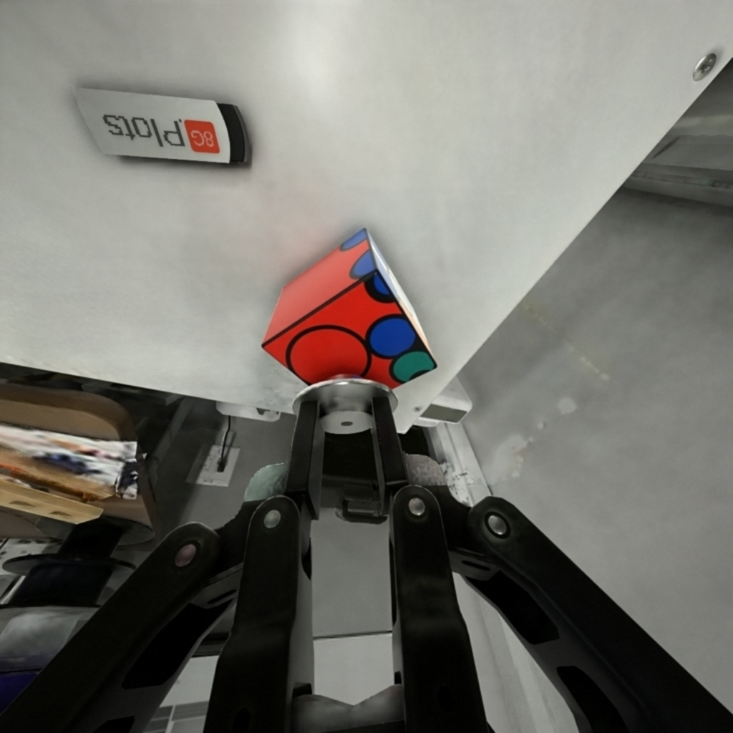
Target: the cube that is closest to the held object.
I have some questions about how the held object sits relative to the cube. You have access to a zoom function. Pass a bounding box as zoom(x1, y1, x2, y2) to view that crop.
zoom(200, 160, 540, 500)
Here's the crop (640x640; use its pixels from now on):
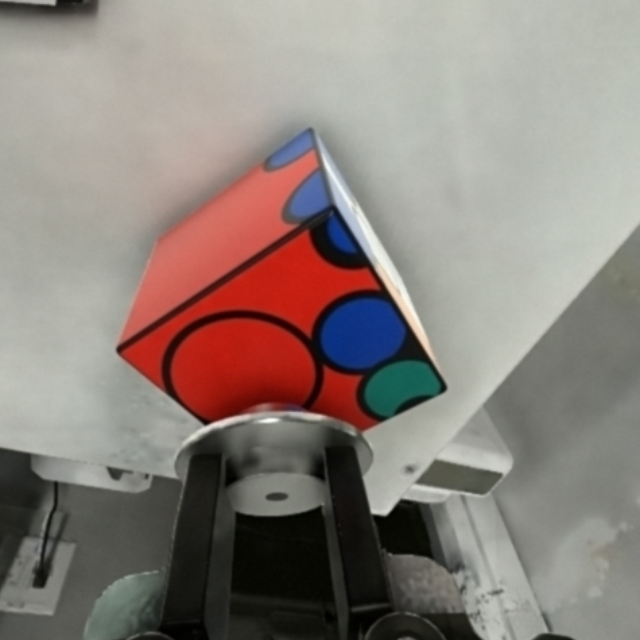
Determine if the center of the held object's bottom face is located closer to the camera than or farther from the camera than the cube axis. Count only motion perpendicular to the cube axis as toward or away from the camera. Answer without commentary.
Farther
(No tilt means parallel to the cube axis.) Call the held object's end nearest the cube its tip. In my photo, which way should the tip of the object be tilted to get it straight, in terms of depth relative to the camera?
Away from the camera
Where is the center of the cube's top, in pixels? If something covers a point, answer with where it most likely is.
[293, 374]
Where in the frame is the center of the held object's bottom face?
[274, 424]
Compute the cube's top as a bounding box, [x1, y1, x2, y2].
[111, 204, 450, 480]
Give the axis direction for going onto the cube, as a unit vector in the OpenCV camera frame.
[-0.08, -0.67, 0.74]
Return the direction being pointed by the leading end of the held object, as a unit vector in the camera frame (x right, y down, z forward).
[-0.08, -0.83, 0.56]
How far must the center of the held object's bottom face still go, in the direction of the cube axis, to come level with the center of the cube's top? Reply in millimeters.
5.2 mm
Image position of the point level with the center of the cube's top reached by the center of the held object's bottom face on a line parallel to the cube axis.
[273, 409]
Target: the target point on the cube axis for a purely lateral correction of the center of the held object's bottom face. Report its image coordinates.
[294, 389]
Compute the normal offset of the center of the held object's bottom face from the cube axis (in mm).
12.1 mm
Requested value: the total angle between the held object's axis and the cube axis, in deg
14°
